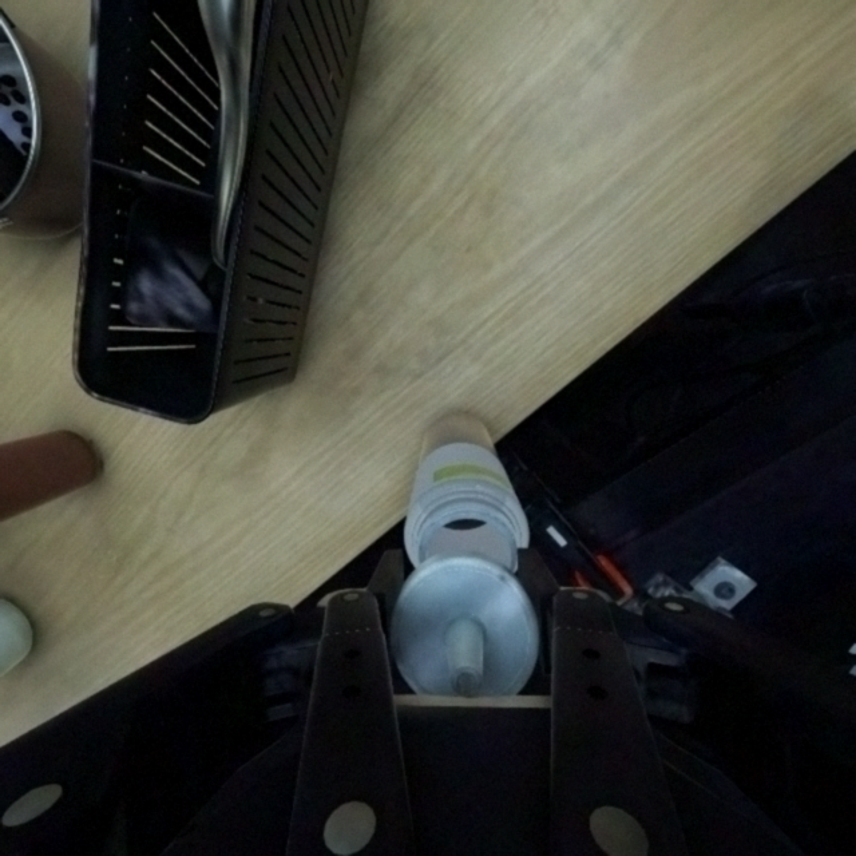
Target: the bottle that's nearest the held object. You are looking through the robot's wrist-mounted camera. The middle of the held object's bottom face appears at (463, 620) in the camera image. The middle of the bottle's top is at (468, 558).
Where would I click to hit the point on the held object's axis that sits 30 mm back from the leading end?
(465, 673)
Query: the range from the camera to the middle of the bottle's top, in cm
14.3 cm
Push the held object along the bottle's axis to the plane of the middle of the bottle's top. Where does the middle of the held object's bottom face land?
(459, 569)
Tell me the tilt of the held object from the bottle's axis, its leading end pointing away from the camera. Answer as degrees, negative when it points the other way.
20
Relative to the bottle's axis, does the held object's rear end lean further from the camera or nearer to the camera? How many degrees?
Nearer, 20°
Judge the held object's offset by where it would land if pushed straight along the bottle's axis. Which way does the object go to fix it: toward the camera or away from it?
Toward the camera, 4.3 mm.
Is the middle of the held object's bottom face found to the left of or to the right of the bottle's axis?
Left
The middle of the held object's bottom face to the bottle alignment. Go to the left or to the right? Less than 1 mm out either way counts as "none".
Right
